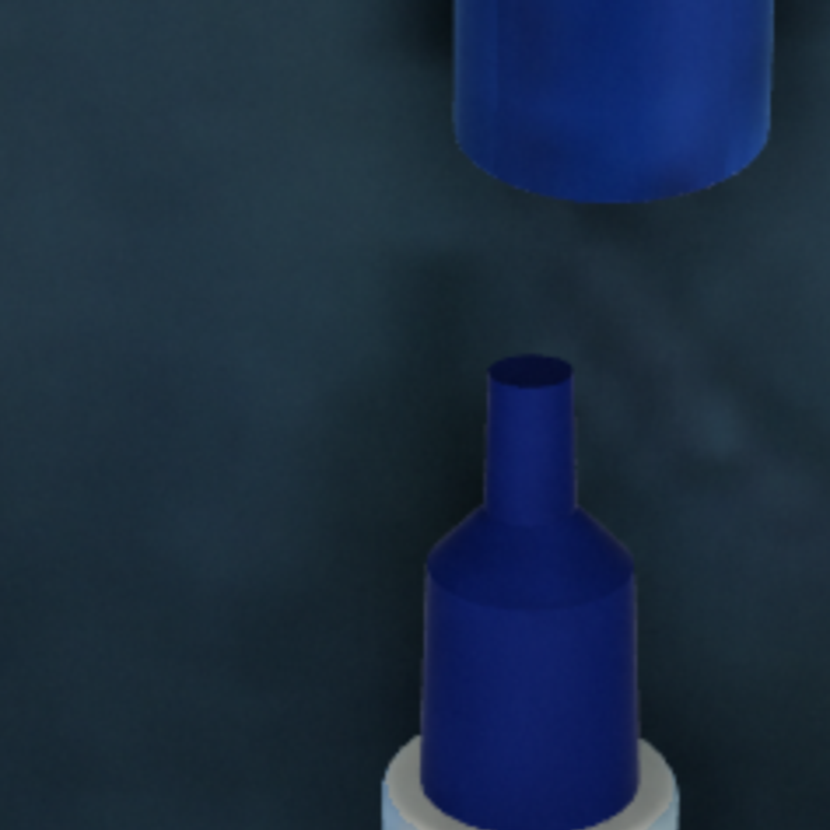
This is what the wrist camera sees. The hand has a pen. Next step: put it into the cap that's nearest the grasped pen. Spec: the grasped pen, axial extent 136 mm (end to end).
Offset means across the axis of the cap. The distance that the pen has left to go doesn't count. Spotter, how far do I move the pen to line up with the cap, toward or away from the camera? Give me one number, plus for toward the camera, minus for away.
-4 mm
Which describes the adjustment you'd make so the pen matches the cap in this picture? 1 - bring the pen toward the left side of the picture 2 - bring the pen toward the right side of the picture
2
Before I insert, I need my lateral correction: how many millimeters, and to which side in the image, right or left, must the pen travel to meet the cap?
4 mm, right
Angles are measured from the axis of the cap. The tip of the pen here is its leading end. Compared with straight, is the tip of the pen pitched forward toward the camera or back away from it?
The tip is pitched back away from the camera.
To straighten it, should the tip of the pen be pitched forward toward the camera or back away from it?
The tip should be pitched forward toward the camera.
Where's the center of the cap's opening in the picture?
[610, 125]
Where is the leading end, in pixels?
[530, 371]
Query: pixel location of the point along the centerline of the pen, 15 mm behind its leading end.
[529, 653]
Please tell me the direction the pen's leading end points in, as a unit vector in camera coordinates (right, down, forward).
[-0.04, -0.91, -0.41]
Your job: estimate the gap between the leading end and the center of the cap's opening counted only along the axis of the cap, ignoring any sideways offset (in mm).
11
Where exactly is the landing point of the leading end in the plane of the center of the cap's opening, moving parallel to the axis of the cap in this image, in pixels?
[530, 168]
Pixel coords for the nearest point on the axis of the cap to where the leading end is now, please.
[606, 325]
